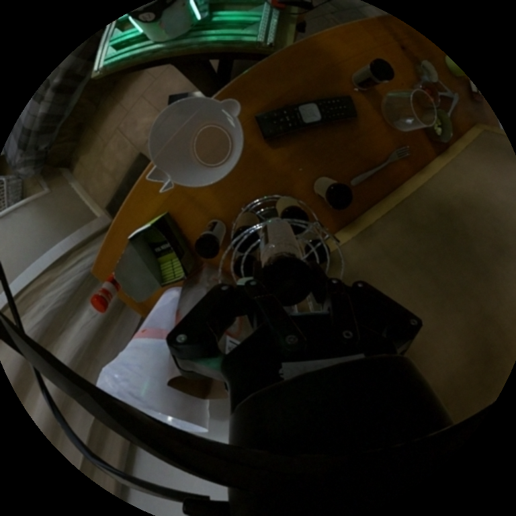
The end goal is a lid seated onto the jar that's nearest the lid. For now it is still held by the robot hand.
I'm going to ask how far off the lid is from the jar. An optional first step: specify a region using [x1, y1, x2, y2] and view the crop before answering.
[230, 220, 330, 320]
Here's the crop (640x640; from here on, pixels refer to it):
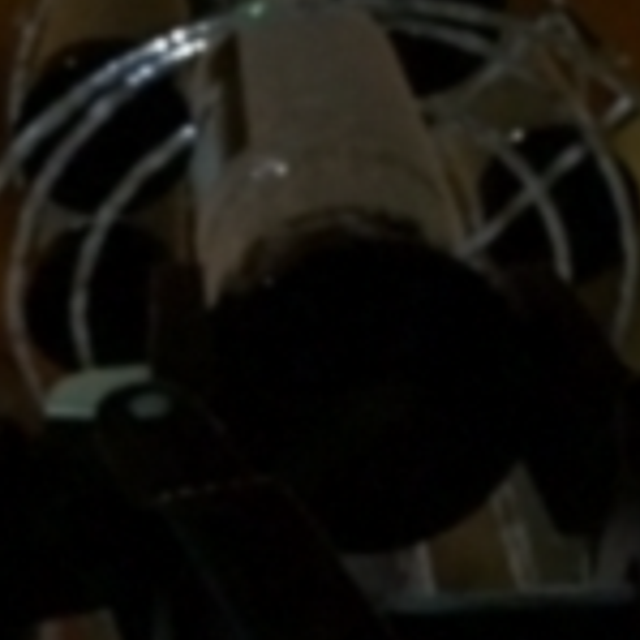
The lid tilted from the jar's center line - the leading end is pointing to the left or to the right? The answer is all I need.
left
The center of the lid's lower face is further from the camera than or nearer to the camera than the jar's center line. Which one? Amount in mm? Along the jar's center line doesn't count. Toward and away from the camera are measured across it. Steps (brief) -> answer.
Leading end at (357, 371), jar at (334, 269)
Gap along the axis ≈ 25.9 mm
Pushed straight on, it lands at (337, 271)
Its miss has a component of 2.5 px further from the camera
Scale that way ≈ 5.39 px/mm
Offset = 2.5 / 5.39 = 0.5 mm
Answer: 0.5 mm further
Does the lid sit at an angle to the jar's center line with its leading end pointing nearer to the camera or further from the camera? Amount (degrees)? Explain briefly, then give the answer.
If it were straight, the lid would be seen about 38° from end-on
It's seen about 24° from end-on
Its tail end leans 38 - 24 = 14° nearer to the camera, so its leading end points further from the camera
Answer: 14 deg further
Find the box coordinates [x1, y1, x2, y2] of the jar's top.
[200, 149, 465, 376]
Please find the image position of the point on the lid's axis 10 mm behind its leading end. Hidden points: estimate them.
(368, 401)
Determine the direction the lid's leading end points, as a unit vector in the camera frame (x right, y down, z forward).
[0.00, -0.29, 0.96]
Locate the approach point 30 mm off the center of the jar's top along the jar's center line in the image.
(358, 387)
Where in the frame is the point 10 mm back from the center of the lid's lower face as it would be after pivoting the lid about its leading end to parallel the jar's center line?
(366, 417)
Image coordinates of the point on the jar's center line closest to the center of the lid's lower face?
(354, 369)
